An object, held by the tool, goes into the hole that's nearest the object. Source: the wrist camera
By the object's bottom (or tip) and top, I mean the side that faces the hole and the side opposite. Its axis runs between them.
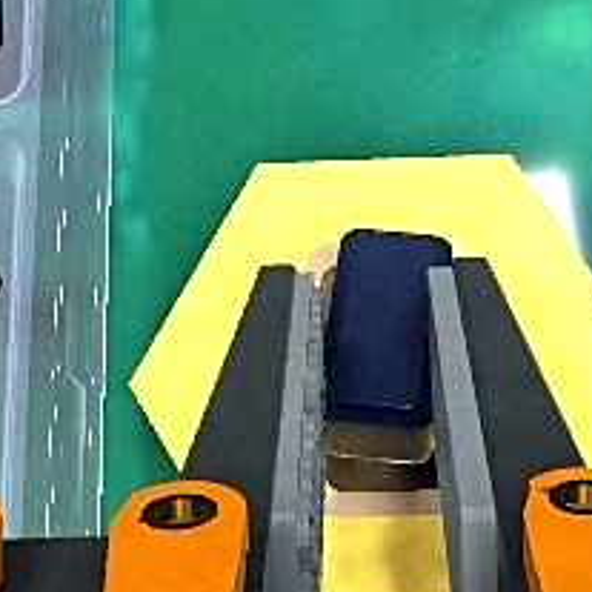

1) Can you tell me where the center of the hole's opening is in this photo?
(390, 373)
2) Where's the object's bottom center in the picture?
(387, 363)
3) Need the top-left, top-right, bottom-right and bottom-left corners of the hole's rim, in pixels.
(319, 264), (454, 259), (465, 488), (324, 493)
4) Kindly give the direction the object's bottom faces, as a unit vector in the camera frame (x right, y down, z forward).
[0.04, 0.52, 0.85]
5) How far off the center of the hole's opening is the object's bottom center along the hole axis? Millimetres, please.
Can't tell exactly from nearly end-on: roughly 2 to 24 mm. A look from the side would settle it.
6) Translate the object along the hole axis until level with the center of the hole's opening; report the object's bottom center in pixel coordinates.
(388, 372)
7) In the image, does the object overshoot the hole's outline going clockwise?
Yes.
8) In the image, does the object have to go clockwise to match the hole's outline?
No.
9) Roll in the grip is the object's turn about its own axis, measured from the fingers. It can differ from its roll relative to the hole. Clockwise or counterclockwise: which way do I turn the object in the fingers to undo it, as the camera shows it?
counterclockwise
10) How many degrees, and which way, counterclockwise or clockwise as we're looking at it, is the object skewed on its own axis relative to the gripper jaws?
9.3 degrees clockwise
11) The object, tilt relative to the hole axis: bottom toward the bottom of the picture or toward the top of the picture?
Down
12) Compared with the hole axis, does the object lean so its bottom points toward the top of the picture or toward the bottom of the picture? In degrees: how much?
14.4° down
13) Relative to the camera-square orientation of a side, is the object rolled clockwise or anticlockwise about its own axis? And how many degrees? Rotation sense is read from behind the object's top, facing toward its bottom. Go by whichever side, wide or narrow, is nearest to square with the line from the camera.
9.8° clockwise
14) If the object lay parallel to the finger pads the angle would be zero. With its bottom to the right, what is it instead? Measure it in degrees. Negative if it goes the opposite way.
+0.6
